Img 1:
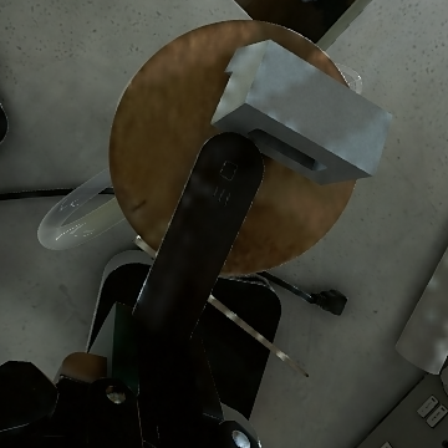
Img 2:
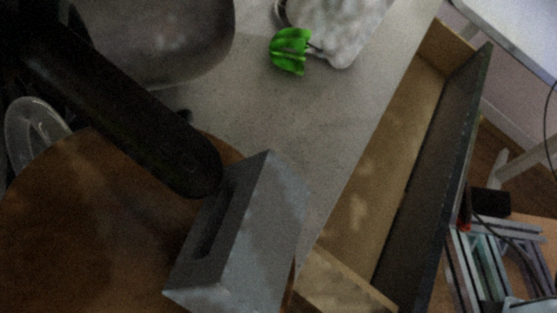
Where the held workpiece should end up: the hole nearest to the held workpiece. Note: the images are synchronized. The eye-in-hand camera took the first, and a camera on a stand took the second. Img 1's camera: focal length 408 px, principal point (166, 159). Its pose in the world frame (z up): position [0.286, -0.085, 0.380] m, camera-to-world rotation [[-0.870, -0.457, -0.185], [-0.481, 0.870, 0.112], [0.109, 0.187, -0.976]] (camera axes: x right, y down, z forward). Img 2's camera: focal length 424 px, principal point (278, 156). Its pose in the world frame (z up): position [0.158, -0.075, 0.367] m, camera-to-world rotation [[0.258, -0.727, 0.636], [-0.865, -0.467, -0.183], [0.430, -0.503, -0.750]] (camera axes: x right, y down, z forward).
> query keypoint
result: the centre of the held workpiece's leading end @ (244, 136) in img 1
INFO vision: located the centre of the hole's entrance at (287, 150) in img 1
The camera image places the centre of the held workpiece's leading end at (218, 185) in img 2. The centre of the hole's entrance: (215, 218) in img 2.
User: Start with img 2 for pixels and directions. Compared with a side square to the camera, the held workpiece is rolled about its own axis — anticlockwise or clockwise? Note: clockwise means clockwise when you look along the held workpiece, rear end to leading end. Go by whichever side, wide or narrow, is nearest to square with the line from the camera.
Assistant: Anticlockwise
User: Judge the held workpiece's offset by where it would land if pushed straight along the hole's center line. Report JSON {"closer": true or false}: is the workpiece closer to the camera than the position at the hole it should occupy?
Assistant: {"closer": false}
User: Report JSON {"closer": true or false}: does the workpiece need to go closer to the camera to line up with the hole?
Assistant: {"closer": true}
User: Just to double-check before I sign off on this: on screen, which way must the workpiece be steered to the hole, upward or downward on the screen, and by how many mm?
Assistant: Downward, 9 mm
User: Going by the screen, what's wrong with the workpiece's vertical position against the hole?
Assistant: It's high
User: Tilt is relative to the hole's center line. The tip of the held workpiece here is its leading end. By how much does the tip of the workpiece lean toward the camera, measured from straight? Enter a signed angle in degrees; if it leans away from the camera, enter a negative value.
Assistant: 3°
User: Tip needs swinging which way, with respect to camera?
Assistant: Away from the camera.
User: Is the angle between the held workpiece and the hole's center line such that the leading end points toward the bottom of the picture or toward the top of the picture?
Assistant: Up
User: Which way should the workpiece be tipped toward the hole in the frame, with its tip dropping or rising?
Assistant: dropping
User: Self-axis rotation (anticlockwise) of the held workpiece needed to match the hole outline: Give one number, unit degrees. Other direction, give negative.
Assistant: 0
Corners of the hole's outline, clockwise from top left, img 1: (245, 133), (258, 127), (330, 168), (314, 171)
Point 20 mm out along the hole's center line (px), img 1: (268, 202)
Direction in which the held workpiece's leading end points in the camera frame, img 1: [0.42, -0.88, 0.22]
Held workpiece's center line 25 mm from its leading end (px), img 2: (162, 140)
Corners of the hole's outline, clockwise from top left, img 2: (222, 186), (239, 179), (207, 257), (189, 261)
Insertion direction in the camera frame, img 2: [0.62, 0.63, 0.47]
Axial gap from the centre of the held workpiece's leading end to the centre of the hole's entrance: 1 mm
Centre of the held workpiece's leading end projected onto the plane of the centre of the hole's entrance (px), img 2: (220, 187)
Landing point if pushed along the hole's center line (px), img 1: (245, 134)
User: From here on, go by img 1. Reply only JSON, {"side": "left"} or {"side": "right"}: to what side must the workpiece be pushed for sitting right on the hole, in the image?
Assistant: {"side": "right"}
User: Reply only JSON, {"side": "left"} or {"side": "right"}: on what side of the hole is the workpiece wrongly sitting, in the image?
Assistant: {"side": "left"}
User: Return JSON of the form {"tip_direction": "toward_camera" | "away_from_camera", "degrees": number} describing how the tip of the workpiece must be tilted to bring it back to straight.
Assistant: {"tip_direction": "away_from_camera", "degrees": 3}
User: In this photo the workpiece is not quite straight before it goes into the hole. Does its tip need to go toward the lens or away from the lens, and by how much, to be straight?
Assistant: Away from the lens, 3°
